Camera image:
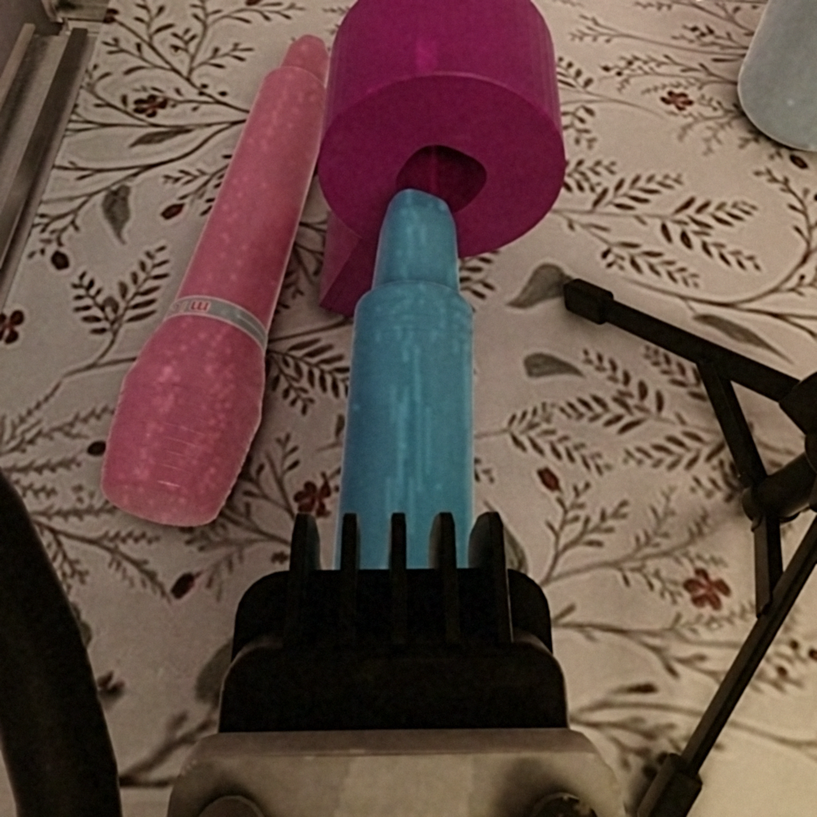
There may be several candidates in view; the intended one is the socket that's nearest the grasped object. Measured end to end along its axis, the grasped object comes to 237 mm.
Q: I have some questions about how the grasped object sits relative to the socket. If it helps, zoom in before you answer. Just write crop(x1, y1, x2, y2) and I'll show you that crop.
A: crop(260, 60, 640, 440)
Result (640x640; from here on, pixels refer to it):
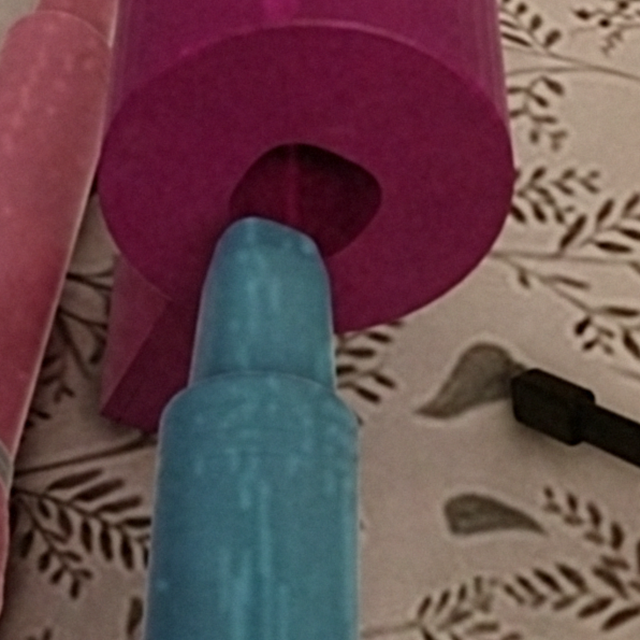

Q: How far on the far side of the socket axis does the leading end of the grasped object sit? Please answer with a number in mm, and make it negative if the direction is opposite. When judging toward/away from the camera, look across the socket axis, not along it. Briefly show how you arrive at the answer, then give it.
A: Leading end at (267, 246), socket at (304, 204)
Gap along the axis ≈ 15.2 mm
Pushed straight in, it lands at (269, 182)
Its miss has a component of 21.3 px nearer to the camera
Scale that way ≈ 4.17 px/mm
Offset = 21.3 / 4.17 = 5.1 mm
=> -5.1

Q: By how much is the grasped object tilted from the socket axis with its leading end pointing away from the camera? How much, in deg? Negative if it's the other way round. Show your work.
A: If it were straight, the grasped object would be seen about 46° from end-on
It's seen about 52° from end-on
Its rear end leans 52 - 46 = 6° further from the camera, so its leading end points nearer to the camera
=> -6

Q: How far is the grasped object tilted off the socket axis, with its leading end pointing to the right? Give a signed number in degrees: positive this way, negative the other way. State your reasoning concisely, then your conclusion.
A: Leading end at (267, 246)
50 mm back along its center line: (256, 504)
If it were straight, that would be at (260, 489)
The difference has a component of 3.8 px to the left
At about 6.38 px/mm, that's 3.8 / 6.38 = 0.6 mm
Its rear end leans asin(0.6 / 50) = 1° that way, so its leading end points to the right
=> 1

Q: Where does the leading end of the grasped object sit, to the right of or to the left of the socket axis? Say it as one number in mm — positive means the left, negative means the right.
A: 6.5

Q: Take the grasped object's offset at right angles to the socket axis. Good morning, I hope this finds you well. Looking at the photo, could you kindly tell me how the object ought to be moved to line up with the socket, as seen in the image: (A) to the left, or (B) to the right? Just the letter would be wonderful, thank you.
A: B

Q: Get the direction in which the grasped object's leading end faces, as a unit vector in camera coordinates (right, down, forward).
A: [0.04, -0.92, 0.38]

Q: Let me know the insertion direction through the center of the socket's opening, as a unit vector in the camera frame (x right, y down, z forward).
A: [0.03, -0.89, 0.46]
